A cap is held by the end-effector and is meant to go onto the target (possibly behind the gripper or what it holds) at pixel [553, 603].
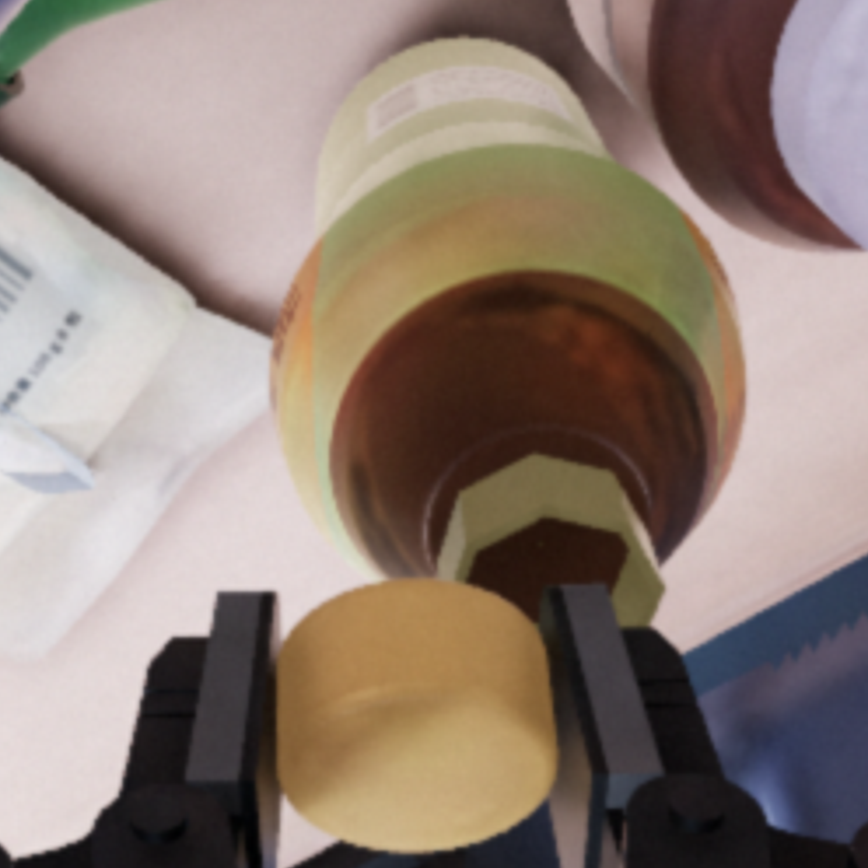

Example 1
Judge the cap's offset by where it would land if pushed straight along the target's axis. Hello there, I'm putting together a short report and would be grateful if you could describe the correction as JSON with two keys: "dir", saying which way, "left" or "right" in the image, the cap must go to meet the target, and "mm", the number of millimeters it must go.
{"dir": "right", "mm": 17.0}
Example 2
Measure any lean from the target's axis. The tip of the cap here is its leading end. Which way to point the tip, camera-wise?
Away from the camera.
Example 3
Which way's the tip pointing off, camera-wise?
Toward the camera.
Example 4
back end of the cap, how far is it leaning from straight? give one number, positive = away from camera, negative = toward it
+16°
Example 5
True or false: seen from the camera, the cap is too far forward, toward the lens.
False
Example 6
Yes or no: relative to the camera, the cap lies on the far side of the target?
Yes
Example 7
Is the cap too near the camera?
No
